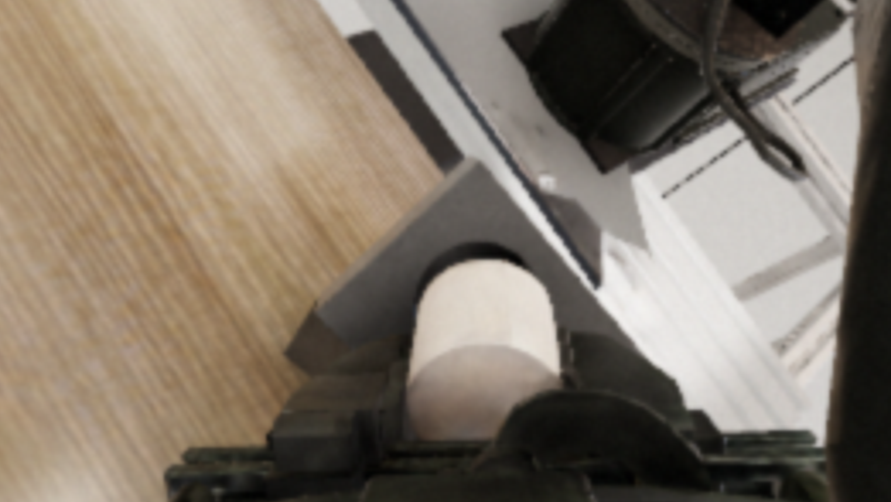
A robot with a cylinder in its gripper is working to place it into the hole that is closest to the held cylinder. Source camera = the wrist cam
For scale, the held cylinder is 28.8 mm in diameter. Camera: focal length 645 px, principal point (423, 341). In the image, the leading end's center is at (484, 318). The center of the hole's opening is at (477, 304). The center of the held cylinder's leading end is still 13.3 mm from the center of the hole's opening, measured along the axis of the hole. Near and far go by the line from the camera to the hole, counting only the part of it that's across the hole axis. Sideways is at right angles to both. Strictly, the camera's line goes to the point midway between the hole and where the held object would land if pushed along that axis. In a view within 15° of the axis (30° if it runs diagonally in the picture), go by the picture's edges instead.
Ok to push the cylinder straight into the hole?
Not yet. Swing the cylinder's tail end 13° right and 11° towards the camera, pivoting on its leading end. Move the cylinder 0.6 mm away from the camera. Then slide it straight in.
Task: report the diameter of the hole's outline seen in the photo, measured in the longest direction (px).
127 px
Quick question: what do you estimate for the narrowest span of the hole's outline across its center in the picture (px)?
120 px
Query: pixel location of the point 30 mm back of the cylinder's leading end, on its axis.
(485, 406)
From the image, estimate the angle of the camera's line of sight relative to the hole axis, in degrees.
17°
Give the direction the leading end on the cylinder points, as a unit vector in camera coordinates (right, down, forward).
[0.07, -0.56, 0.83]
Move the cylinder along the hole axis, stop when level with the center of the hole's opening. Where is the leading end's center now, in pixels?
(476, 302)
